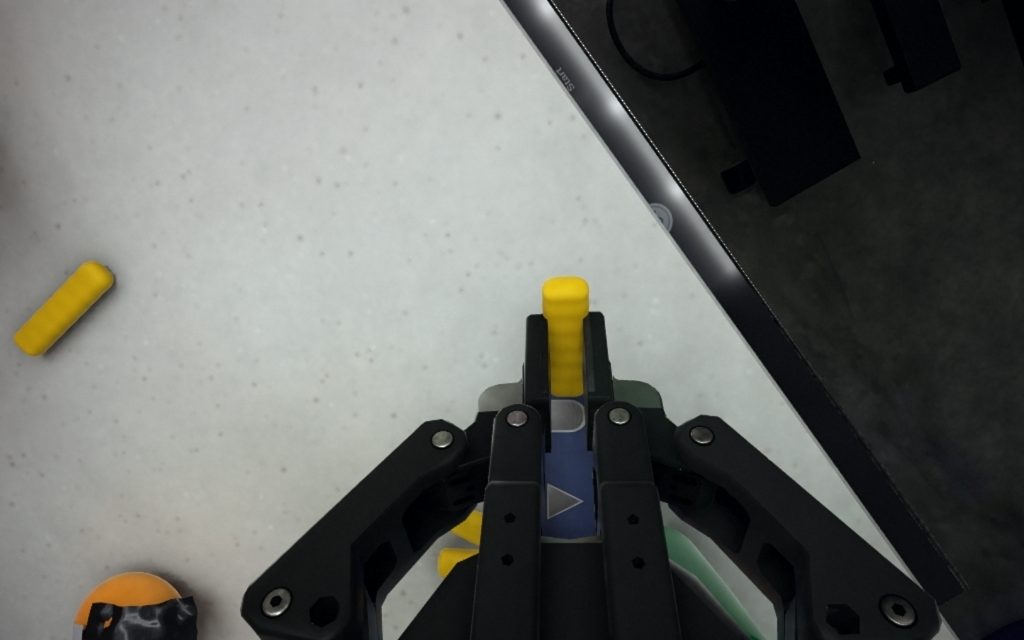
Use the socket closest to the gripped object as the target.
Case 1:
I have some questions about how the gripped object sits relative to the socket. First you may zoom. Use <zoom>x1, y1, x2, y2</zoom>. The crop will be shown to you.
<zoom>460, 290, 650, 480</zoom>
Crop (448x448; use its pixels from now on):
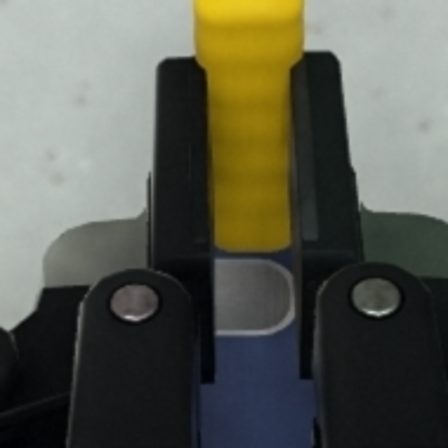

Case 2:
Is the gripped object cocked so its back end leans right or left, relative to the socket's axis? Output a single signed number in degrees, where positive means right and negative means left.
-1

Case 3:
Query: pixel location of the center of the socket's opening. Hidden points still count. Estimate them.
(231,295)

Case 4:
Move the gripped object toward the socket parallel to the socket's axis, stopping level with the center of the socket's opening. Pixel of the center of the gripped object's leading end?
(251,284)

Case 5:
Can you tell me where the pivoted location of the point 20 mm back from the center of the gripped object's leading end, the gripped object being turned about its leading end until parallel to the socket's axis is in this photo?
(252,133)

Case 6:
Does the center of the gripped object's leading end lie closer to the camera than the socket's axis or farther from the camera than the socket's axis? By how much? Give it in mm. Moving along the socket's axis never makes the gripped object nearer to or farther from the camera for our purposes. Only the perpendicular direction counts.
2.2 mm farther

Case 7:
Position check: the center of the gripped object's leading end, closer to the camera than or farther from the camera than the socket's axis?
Farther

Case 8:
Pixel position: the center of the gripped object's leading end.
(252,237)

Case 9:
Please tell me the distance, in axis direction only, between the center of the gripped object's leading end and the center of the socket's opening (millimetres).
10.1

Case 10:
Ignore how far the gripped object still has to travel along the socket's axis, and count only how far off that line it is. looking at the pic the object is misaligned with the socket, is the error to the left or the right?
to the right

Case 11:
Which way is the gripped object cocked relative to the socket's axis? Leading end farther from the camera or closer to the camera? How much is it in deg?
0°

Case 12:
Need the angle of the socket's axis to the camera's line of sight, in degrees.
41
